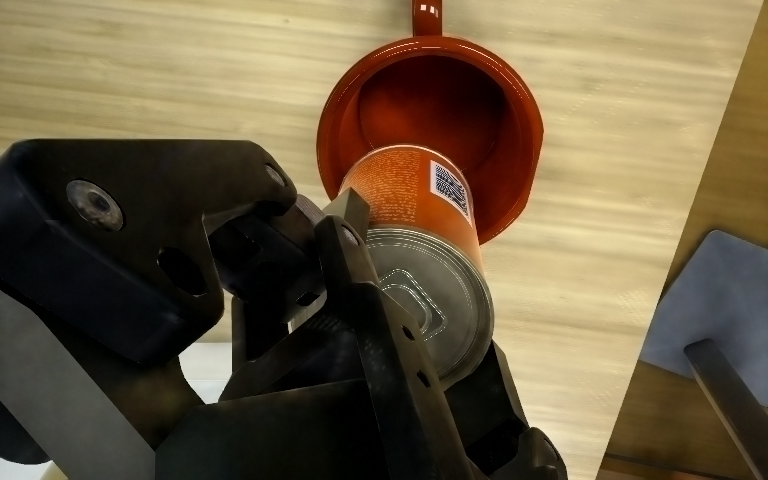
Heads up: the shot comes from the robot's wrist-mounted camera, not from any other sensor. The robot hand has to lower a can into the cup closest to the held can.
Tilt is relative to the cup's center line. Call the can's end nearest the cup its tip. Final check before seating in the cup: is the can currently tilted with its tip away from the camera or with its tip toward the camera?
It is tilted with its tip 3° away from the camera.

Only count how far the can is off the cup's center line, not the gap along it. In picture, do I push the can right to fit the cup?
Yes

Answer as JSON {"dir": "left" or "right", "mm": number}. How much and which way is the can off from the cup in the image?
{"dir": "left", "mm": 7}

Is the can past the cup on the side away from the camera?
Yes

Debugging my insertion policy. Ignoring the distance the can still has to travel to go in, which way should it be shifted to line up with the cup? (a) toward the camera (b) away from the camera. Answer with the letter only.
a
